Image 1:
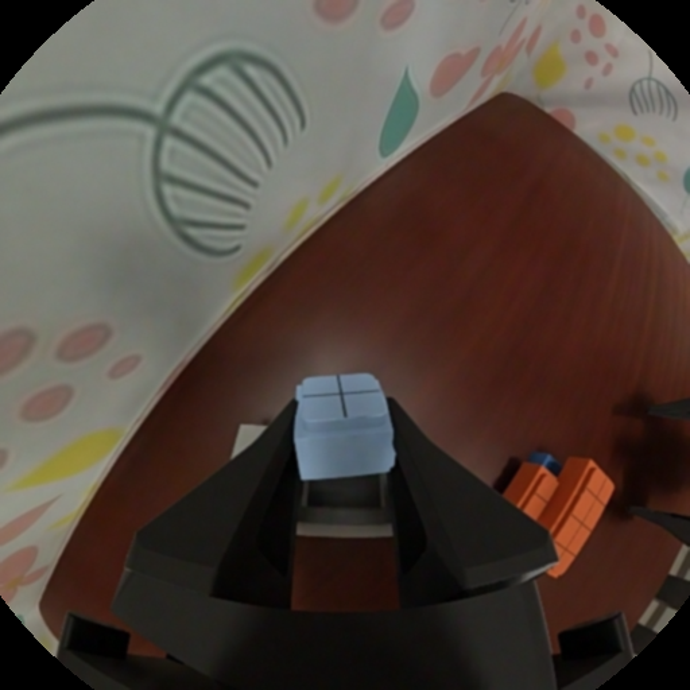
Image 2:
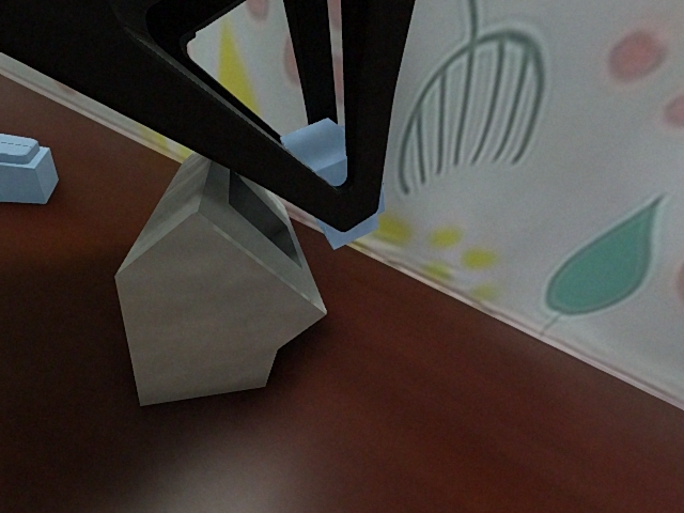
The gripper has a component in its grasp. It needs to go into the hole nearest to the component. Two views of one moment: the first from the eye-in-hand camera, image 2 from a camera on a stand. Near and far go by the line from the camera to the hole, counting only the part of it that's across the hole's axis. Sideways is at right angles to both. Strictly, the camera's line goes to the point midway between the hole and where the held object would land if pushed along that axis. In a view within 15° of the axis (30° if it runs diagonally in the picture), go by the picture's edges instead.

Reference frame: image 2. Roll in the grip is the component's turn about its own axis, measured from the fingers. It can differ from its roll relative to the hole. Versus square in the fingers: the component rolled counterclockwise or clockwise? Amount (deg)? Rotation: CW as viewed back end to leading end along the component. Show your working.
Across its leading end, its midline runs from (290, 153) to (319, 226)
Square in the fingers, that would run from (289, 151) to (321, 228)
So it's rolled about 6° counterclockwise
Answer: 6° counterclockwise
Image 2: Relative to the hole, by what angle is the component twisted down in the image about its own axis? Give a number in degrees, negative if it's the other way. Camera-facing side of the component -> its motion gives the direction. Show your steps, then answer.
Across its leading end, its midline runs from (290, 153) to (319, 226)
Matched to the hole, that would run from (288, 151) to (321, 229)
So it's rolled about 8° down in the image
Answer: 8
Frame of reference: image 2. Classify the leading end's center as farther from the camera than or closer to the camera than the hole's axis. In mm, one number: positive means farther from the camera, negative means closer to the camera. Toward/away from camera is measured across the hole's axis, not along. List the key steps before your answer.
Image 2: leading end at (307, 195), hole at (265, 217)
Image 1: leading end at (342, 446), hole at (344, 472)
Let g be the gap along the axis, d the offset away from image 2's camera, and s the offset downward in image 2
s ≈ 2.5 mm
In image 2 it looks 16.5 mm out along the axis: 0.97 g + 0.23 d = 16.5
In image 1 it looks -0.2 mm across the axis (right is positive): -0.9 d + 0.44 s = -0.2
Solving: g = 16.7 mm, d = 1.4 mm
Answer: 1.4
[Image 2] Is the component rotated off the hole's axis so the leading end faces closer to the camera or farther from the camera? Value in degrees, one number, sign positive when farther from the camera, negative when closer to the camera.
-7
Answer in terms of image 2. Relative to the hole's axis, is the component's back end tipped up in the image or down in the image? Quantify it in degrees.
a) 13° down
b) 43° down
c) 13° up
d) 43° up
a
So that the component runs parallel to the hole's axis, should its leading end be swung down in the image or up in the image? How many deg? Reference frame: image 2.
13° down
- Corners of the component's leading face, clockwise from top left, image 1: (301, 423), (375, 417), (393, 471), (300, 480)
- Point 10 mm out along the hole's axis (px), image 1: (343, 460)
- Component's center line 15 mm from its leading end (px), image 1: (341, 415)
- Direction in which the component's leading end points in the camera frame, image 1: [0.02, 0.91, 0.40]
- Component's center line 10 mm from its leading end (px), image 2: (331, 183)
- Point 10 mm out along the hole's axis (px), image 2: (287, 200)
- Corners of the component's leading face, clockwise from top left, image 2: (279, 137), (305, 174), (334, 250), (308, 206)
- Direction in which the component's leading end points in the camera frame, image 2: [-0.89, 0.44, -0.11]
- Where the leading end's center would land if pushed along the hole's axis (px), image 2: (271, 222)
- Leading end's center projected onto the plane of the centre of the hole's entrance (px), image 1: (343, 466)
